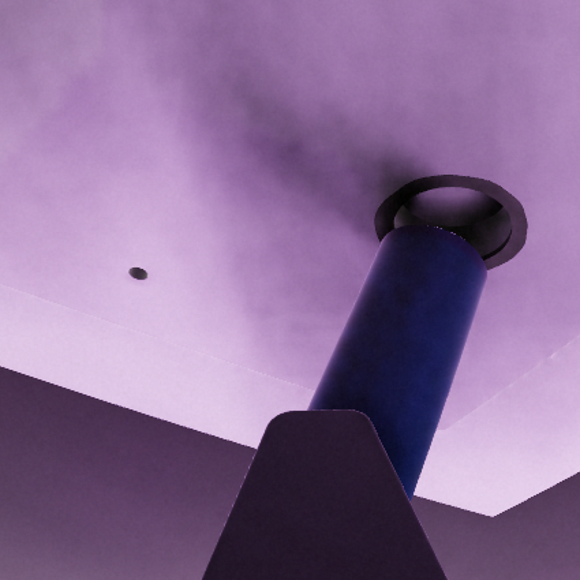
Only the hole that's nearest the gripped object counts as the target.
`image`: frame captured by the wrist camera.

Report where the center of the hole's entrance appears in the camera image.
[453, 228]
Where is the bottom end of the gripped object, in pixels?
[433, 262]
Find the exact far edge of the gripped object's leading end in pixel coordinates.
[432, 297]
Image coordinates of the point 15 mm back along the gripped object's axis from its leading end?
[401, 344]
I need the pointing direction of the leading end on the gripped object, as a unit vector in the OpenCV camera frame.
[0.35, -0.78, 0.52]
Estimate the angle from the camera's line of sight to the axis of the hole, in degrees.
49
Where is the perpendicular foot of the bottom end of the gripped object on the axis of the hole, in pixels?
[452, 251]
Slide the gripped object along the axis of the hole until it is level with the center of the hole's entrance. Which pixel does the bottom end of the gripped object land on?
[434, 239]
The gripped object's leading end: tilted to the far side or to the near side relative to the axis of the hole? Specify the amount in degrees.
2 degrees to the far side
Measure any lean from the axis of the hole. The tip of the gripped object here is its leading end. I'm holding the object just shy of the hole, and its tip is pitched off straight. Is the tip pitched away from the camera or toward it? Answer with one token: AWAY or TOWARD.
AWAY
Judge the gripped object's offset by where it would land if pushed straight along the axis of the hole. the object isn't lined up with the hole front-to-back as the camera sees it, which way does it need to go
forward, toward the camera
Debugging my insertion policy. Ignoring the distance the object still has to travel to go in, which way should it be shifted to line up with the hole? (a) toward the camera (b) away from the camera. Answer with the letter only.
a
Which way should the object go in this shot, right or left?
It should go right.
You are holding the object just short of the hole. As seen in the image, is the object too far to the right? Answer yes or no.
No
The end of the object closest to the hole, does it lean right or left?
It leans right.
